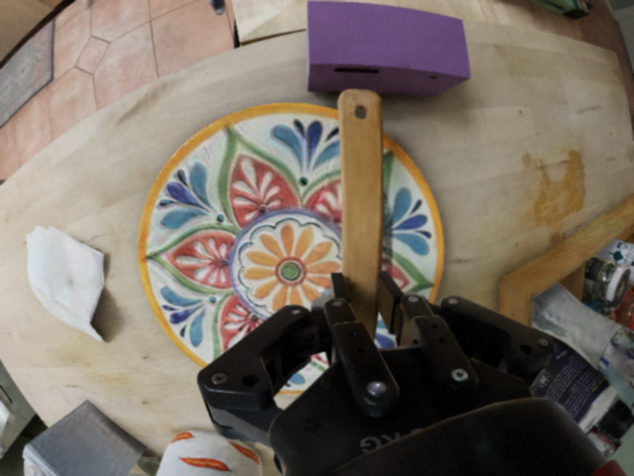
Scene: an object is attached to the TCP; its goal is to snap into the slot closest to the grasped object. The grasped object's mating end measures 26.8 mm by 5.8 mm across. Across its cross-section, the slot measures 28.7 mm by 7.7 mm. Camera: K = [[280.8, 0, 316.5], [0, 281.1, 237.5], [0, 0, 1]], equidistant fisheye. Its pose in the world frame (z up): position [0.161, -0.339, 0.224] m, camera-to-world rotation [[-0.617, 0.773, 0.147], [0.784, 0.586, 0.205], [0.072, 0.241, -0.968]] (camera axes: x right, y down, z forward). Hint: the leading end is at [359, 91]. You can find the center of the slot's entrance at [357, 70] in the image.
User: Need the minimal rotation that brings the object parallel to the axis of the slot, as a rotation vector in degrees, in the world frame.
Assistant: [-5, 6, 3]

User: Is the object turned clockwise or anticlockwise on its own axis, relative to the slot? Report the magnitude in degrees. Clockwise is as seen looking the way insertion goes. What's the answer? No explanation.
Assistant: anticlockwise, 2°

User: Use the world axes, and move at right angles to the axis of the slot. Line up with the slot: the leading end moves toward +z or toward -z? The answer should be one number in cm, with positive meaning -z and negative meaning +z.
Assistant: +0.27

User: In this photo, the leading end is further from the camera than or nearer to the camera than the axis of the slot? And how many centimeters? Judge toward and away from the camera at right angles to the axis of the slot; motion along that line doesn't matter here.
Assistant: nearer, 0.27 cm

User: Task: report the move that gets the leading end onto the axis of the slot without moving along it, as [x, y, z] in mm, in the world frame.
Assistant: [-0.1, 0.1, -2.7]

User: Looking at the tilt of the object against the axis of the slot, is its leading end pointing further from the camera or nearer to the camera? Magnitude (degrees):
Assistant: further, 8°

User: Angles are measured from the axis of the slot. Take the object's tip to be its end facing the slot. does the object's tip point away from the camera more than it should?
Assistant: yes

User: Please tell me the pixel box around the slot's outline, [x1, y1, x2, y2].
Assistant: [333, 67, 381, 73]

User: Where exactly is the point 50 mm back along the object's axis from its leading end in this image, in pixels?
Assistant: [361, 170]

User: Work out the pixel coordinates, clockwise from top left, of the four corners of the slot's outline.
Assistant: [335, 67], [381, 69], [378, 73], [333, 71]

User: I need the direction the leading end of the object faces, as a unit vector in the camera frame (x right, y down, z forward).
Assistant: [0.00, -0.99, -0.10]

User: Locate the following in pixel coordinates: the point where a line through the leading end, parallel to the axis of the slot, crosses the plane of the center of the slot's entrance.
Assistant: [358, 68]

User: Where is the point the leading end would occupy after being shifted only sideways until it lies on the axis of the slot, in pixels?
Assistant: [358, 92]

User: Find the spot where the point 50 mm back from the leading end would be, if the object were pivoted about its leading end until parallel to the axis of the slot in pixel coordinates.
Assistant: [362, 171]
